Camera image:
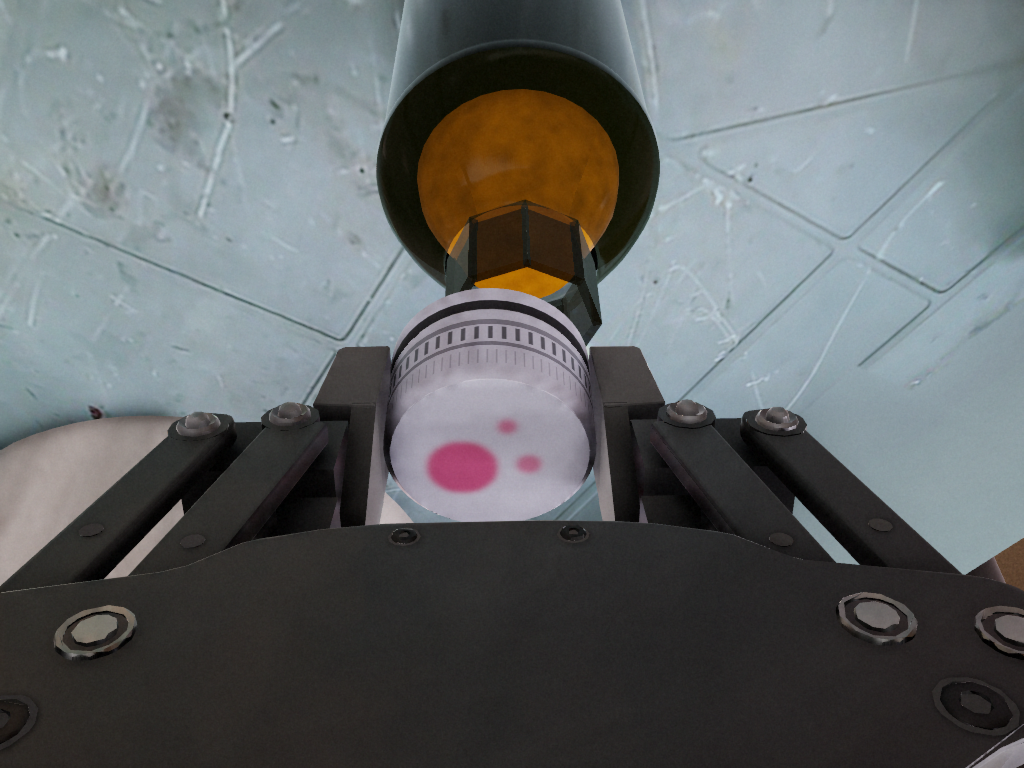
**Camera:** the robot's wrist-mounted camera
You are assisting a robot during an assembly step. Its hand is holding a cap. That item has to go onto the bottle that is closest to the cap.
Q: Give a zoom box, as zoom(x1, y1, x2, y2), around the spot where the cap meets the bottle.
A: zoom(270, 110, 680, 520)
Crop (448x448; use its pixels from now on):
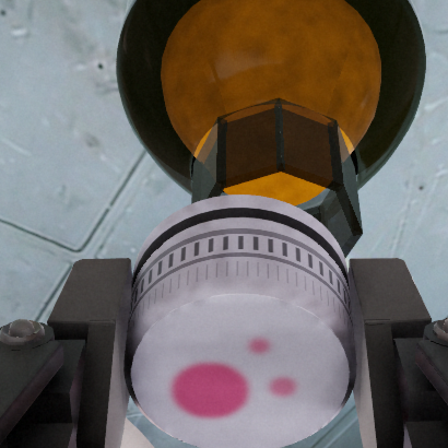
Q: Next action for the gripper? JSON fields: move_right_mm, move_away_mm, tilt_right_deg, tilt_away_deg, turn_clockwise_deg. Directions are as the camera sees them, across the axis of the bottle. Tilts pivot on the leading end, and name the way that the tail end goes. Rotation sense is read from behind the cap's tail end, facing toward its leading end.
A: {"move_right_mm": 5.0, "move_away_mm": -3.4, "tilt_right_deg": 0, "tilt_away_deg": 6, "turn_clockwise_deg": 0}
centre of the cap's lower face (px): (241, 284)
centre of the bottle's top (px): (276, 230)
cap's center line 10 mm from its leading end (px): (240, 333)
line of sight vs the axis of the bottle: 41.3°
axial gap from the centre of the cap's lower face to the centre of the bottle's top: 0.7 cm
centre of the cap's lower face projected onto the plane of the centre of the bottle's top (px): (241, 249)
